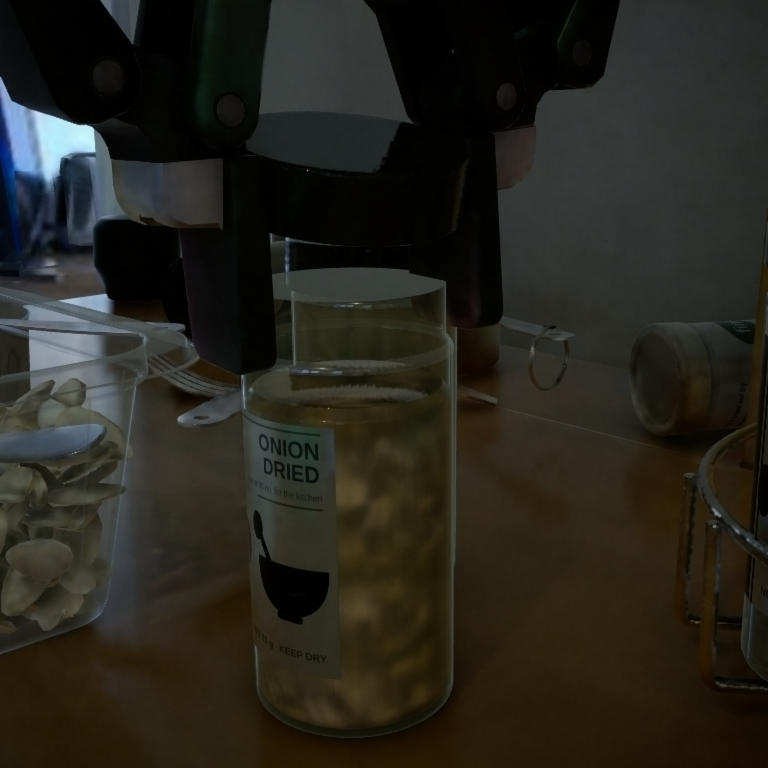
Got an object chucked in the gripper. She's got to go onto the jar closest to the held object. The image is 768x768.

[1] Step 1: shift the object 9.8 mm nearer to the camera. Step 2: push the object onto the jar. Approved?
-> Not yet. That move goes the wrong way. Swing the object's tail end 6° to the left and 12° further from the camera, pivoting on its lower end. Shift the object 9.8 mm further from the camera. Then guide it straight on.
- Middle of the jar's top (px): (345, 282)
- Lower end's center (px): (340, 206)
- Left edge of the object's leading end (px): (218, 196)
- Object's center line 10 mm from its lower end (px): (345, 153)
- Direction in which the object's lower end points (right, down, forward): [-0.10, 0.90, 0.43]
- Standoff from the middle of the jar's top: 15.6 mm
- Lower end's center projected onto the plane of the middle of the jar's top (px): (342, 291)
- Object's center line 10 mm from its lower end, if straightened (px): (339, 151)
